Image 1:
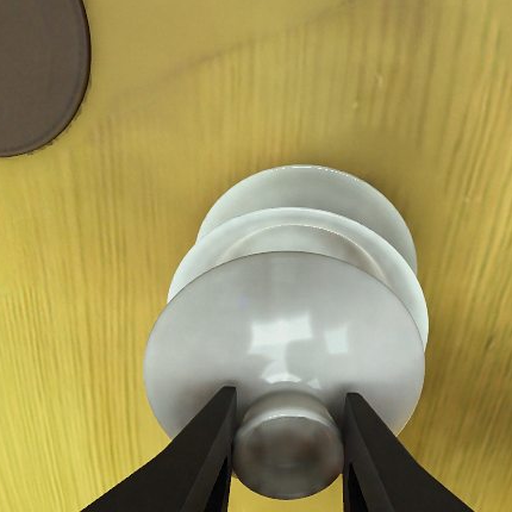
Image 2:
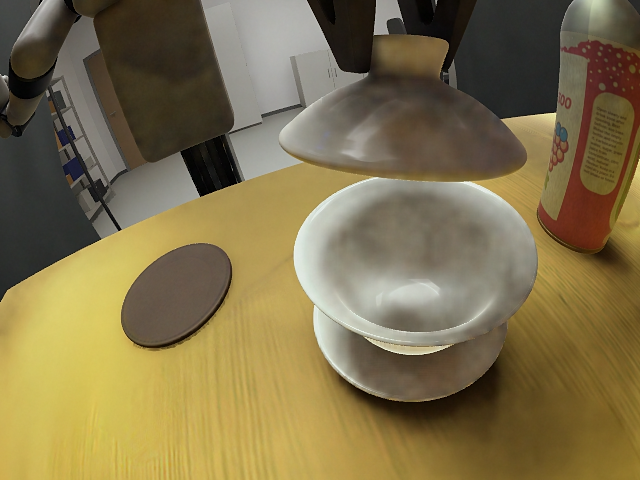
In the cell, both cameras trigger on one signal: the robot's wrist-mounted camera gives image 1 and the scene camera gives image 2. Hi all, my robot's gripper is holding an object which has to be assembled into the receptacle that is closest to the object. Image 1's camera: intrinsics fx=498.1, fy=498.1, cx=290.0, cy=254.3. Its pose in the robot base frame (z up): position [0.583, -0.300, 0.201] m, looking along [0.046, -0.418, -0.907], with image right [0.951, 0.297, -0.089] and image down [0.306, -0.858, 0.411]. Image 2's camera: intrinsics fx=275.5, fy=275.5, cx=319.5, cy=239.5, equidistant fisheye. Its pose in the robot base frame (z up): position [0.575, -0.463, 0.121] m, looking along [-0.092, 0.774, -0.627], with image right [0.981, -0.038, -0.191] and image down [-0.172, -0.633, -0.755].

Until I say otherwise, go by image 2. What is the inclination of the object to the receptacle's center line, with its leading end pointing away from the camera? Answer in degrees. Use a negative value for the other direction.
-5
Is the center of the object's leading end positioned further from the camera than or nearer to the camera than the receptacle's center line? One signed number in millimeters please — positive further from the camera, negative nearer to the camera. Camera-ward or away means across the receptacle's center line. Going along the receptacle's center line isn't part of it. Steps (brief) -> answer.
Image 2: leading end at (403, 132), receptacle at (416, 230)
Image 1: leading end at (285, 376), receptacle at (293, 331)
Let g be the gap along the axis, d the offset away from image 2's camera, and s the offset to the right in image 2
s ≈ -3.8 mm
In image 2 it looks 29.7 mm out along the axis: 0.78 g + 0.63 d + 0.02 s = 29.7
In image 1 it looks 12.2 mm out along the axis: 0.55 g - 0.74 d + 0.39 s = 12.2
Solving: g = 33.2 mm, d = 6.2 mm
So: +6.2
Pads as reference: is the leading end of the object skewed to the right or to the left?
left
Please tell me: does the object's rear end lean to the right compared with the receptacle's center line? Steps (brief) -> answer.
Leading end at (403, 132)
20 mm back along its center line: (403, 67)
If it were straight, that would be at (397, 67)
The difference has a component of 6.4 px to the right
At about 3.52 px/mm, that's 6.4 / 3.52 = 1.8 mm
Its rear end leans asin(1.8 / 20) = 5° that way, so its leading end points to the left
So: yes
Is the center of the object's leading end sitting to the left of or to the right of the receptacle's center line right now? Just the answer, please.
left
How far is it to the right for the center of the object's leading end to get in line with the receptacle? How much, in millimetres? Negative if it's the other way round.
+3.8
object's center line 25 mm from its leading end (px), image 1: (288, 446)
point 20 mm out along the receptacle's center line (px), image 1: (288, 368)
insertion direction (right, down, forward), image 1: [0.09, -0.41, 0.91]
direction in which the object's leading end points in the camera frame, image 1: [-0.04, -0.40, 0.92]
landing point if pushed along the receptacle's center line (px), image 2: (406, 219)
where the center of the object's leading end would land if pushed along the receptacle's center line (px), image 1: (295, 312)
